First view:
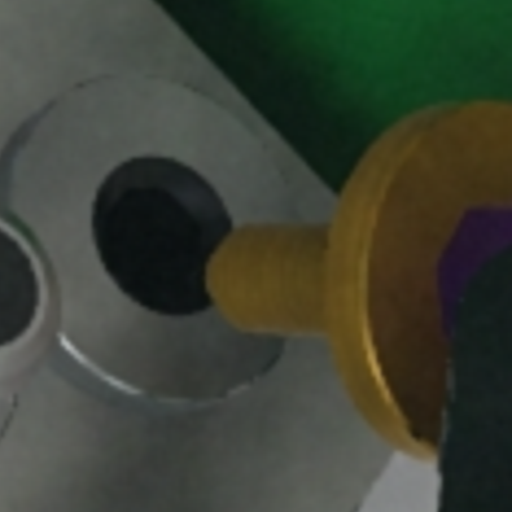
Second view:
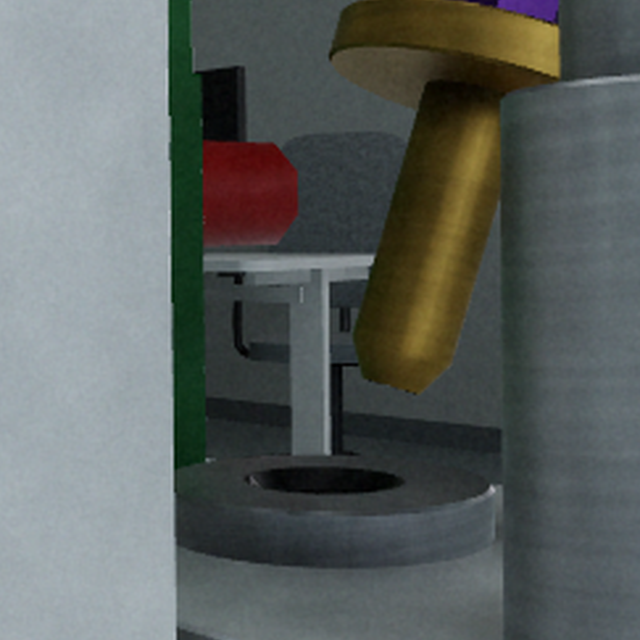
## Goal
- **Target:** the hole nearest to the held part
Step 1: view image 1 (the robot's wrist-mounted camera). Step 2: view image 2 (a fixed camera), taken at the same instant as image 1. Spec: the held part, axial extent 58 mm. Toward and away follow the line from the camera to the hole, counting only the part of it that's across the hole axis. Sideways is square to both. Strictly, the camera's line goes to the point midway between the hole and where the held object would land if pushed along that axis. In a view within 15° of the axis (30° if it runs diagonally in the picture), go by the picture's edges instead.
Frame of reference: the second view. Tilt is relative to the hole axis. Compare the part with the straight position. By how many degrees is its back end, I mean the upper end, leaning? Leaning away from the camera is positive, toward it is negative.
+7°

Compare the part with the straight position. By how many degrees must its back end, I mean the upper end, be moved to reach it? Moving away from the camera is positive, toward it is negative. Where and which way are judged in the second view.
-7°

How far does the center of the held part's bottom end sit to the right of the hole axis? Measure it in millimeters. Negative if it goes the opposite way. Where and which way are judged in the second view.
+5

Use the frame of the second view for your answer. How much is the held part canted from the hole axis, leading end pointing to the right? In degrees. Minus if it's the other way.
-16

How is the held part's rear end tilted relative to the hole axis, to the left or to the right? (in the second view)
Right

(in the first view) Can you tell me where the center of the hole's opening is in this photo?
[166, 235]

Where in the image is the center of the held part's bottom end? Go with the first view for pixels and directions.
[230, 276]

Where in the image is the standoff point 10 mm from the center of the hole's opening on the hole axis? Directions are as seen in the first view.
[238, 196]

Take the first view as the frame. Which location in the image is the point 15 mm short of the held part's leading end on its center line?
[367, 281]

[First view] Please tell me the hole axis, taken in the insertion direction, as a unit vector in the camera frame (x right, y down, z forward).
[-0.63, 0.24, 0.74]

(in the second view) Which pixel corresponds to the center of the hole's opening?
[323, 479]

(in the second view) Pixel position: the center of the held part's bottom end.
[390, 386]

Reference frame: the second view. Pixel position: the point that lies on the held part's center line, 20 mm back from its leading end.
[461, 144]

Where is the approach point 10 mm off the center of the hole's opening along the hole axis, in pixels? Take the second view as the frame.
[322, 354]

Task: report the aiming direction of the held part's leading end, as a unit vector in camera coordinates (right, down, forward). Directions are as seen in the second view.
[-0.28, 0.96, -0.02]

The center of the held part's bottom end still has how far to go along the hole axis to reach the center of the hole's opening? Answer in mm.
7 mm

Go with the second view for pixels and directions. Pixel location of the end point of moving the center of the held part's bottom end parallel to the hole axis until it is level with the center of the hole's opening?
[391, 479]

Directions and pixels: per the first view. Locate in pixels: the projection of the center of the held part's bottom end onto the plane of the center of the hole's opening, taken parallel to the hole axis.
[176, 303]
